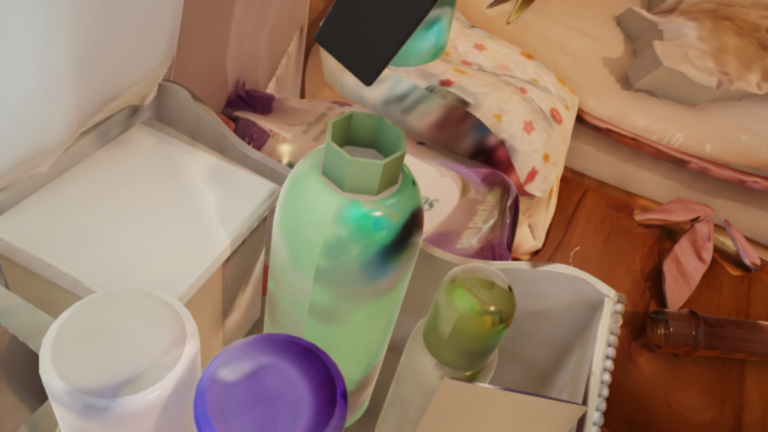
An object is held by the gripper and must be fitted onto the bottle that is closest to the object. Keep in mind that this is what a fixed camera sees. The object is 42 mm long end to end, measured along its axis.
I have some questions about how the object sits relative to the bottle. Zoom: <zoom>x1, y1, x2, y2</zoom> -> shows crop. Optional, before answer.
<zoom>290, 0, 520, 230</zoom>
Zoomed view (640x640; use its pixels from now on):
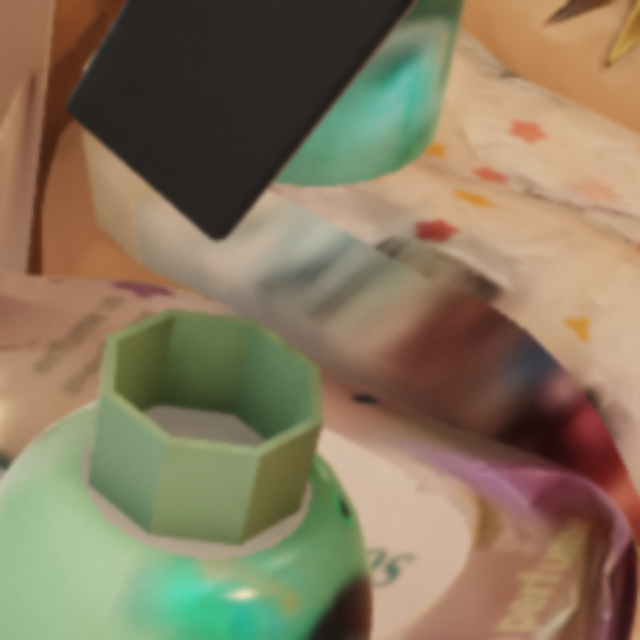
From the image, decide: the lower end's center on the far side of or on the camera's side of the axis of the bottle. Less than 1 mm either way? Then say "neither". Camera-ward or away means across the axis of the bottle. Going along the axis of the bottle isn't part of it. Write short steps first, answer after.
Lower end at (294, 102), bottle at (213, 378)
Gap along the axis ≈ 28.8 mm
Pushed straight on, it lands at (249, 308)
Its miss has a component of 75.3 px away from the camera
Scale that way ≈ 4.83 px/mm
Offset = 75.3 / 4.83 = 15.6 mm
Final answer: far side
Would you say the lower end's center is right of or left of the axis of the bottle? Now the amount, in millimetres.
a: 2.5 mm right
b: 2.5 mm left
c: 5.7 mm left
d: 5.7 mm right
a
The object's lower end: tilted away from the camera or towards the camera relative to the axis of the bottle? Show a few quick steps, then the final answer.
If it were straight, the object would be seen about 62° from end-on
It's seen about 58° from end-on
Its rear end leans 62 - 58 = 4° towards the camera, so its lower end points away from the camera
Final answer: away
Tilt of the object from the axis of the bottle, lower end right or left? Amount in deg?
right, 4 degrees
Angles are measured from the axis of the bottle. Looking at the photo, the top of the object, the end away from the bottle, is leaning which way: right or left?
left
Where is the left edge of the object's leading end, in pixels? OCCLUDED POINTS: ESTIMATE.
(148, 79)
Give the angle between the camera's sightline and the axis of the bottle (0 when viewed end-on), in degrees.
53 degrees
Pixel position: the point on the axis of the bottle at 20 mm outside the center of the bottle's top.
(243, 235)
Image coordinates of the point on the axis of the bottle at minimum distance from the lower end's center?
(257, 166)
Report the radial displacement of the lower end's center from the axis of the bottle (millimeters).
15.8 mm
